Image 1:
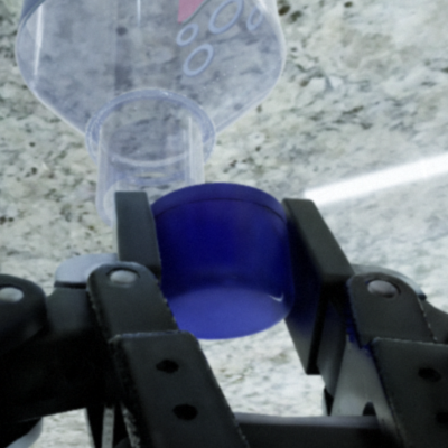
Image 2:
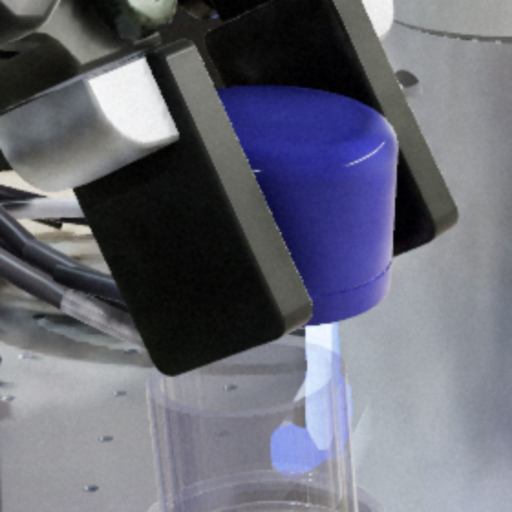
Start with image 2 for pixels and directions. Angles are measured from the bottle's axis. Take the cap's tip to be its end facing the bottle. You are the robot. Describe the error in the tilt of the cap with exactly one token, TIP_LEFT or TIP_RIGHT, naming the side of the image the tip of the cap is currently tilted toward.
TIP_LEFT
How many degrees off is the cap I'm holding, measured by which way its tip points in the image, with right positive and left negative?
-7.3°
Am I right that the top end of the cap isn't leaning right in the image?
No
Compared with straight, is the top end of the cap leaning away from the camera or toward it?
Toward
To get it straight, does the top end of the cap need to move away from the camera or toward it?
Away
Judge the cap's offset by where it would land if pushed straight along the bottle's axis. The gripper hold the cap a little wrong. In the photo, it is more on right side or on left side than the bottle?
Right side
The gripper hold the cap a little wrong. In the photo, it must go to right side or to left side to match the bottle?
Left side
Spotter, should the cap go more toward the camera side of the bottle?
Yes
